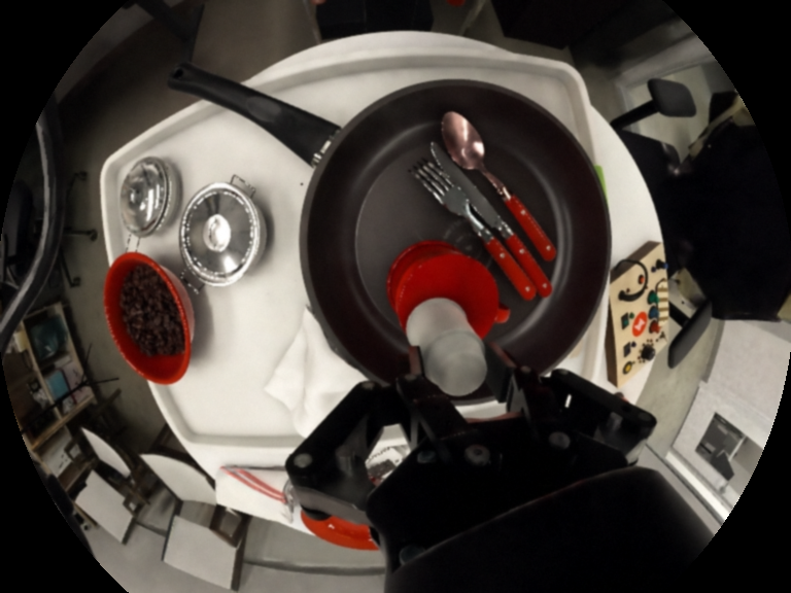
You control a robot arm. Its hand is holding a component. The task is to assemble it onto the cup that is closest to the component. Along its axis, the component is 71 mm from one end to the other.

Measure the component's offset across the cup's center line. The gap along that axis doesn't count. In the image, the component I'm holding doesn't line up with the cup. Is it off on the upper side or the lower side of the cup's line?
lower
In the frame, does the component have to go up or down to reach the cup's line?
It has to go up in the frame.
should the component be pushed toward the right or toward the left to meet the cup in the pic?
toward the right
